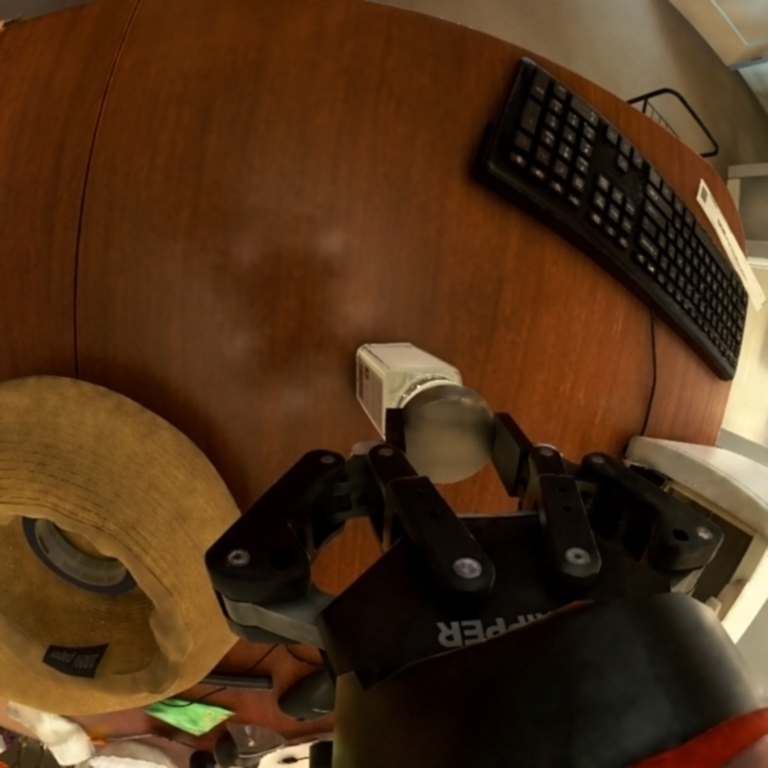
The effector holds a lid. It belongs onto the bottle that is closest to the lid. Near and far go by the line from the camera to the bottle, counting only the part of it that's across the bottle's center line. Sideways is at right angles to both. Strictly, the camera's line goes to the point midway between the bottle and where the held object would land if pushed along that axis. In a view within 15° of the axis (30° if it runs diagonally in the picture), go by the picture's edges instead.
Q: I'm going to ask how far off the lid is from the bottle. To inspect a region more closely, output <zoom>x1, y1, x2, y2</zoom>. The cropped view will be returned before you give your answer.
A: <zoom>330, 360, 500, 530</zoom>
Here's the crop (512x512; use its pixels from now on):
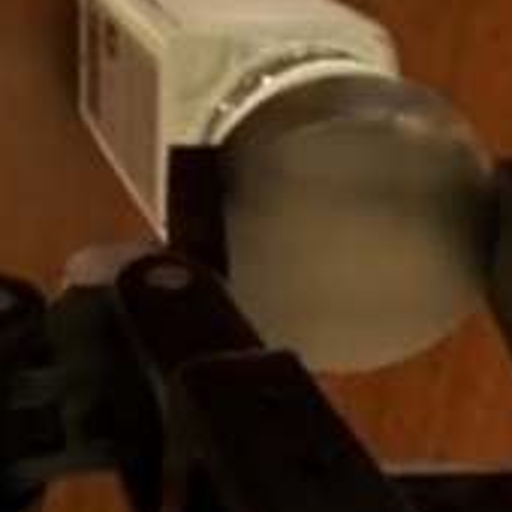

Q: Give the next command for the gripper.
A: Tilt the lid's back end 14 degrees up in the image and 6 degrees away from the camera, pivoting on its leading end. Shift the lid 1.5 mm up in the image and 0.9 mm away from the camera. Then guide it straight on.

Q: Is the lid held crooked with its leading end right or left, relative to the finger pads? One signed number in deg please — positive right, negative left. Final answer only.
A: 0
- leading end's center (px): (343, 211)
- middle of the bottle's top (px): (336, 191)
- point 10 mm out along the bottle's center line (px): (362, 215)
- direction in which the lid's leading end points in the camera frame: [-0.01, -0.36, 0.93]
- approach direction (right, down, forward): [-0.25, -0.26, 0.93]
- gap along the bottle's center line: 6.8 mm
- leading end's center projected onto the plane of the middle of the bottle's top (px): (326, 195)
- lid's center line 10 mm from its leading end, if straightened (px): (370, 236)
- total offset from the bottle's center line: 1.7 mm
